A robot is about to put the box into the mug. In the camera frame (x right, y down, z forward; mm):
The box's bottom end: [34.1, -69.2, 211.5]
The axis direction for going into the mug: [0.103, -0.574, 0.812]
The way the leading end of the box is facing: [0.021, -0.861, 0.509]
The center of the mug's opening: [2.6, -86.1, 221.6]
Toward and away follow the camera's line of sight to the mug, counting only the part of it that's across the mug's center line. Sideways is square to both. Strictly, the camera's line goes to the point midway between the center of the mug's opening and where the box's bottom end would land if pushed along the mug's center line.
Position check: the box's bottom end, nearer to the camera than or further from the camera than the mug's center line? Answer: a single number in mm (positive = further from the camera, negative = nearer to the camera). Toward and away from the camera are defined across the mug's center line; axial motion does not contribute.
5.5

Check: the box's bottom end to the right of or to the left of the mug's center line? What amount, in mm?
33.8 mm right

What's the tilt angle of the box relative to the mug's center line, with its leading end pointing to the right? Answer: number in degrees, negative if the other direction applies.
-6

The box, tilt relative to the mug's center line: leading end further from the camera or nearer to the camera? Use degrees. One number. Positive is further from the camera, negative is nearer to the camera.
-24
